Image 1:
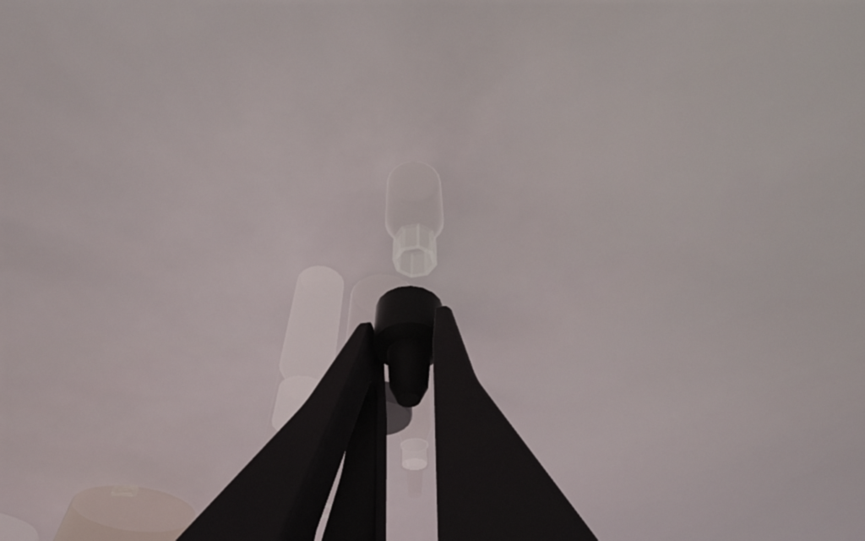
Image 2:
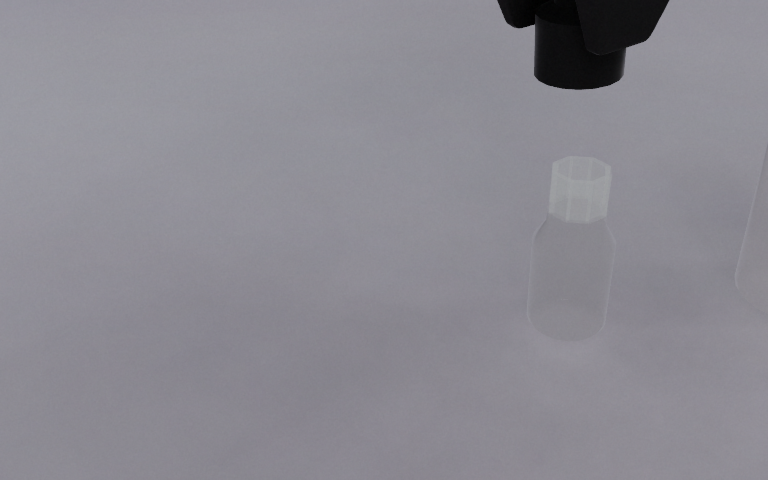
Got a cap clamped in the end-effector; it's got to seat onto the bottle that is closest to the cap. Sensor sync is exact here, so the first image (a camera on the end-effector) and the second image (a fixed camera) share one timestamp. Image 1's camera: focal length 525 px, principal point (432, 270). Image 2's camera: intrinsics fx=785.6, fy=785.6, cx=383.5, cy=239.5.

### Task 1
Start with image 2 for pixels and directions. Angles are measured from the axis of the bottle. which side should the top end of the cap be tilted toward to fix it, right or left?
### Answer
right
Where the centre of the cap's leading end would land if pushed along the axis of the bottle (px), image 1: (409, 250)
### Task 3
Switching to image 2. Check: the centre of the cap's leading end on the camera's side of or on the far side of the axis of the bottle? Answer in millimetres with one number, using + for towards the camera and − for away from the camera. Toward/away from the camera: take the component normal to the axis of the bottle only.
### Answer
+4.1
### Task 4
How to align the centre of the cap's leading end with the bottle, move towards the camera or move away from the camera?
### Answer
Away
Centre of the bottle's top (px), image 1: (414, 262)
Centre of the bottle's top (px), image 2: (582, 169)
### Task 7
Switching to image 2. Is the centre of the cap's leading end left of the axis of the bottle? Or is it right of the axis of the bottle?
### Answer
Left
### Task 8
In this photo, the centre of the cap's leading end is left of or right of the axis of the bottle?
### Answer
Left
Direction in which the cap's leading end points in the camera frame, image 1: [-0.01, -0.66, 0.76]
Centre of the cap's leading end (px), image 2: (578, 72)
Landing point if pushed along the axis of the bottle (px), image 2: (568, 176)
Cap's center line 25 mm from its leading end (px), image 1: (407, 385)
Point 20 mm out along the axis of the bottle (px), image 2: (591, 86)
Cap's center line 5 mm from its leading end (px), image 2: (579, 49)
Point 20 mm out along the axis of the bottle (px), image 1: (415, 309)
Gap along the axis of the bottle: 24.4 mm
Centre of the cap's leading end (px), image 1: (409, 310)
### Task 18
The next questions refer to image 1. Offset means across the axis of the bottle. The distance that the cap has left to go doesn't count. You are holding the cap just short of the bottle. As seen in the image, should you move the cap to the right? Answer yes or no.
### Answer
Yes
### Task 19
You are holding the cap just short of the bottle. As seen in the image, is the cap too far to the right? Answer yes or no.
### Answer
No
